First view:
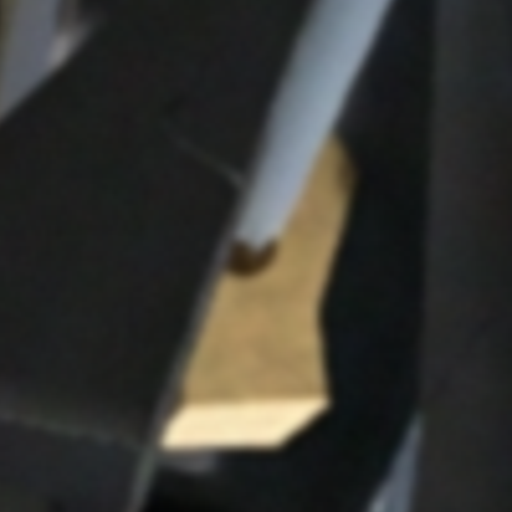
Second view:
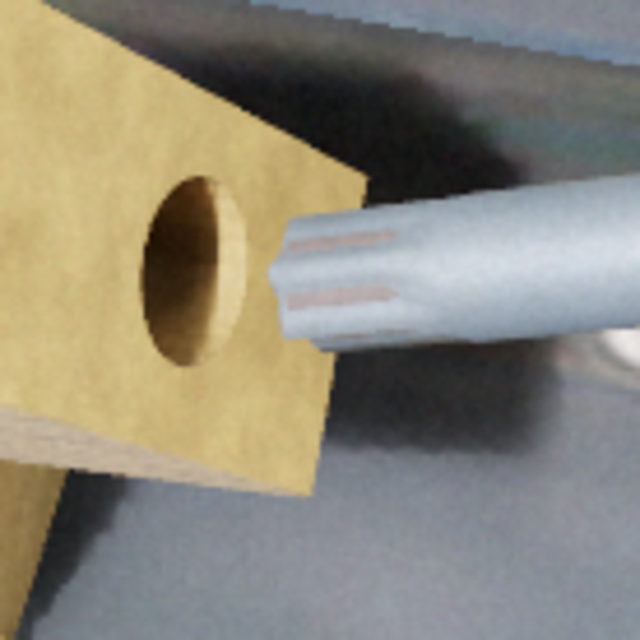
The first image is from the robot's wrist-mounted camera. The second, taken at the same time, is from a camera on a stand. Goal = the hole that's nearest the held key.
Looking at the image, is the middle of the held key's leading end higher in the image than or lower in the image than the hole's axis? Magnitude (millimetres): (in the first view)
0.5 mm higher
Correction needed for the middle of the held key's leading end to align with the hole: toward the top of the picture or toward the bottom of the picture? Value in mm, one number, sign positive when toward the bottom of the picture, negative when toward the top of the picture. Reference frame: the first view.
+0.5
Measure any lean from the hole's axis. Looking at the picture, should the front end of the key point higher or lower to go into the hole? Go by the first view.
lower
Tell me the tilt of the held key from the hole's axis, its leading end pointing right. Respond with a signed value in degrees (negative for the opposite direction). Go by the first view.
+8
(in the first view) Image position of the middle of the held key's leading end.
(254, 223)
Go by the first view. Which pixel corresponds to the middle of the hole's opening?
(241, 241)
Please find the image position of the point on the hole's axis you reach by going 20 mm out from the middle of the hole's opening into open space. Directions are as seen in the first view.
(274, 199)
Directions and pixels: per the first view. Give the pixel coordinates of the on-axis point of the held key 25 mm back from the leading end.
(273, 176)
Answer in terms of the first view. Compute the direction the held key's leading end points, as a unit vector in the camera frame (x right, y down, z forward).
[-0.17, 0.35, 0.92]
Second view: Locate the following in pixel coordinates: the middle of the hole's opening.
(195, 271)
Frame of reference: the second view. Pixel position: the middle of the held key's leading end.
(299, 286)
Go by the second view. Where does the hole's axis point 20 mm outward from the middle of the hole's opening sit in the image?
(485, 295)
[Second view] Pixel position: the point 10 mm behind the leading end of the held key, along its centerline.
(443, 271)
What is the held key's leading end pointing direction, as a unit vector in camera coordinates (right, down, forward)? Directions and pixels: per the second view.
[-0.87, 0.12, 0.47]
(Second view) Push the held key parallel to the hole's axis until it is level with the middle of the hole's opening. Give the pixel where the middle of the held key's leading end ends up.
(199, 278)
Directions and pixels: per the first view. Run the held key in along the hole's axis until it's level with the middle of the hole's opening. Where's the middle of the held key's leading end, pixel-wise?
(242, 238)
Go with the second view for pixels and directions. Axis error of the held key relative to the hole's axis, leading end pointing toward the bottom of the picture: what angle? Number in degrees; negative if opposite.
+9
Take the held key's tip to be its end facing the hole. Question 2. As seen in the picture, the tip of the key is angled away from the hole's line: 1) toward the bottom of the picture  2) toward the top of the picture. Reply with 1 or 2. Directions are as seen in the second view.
1
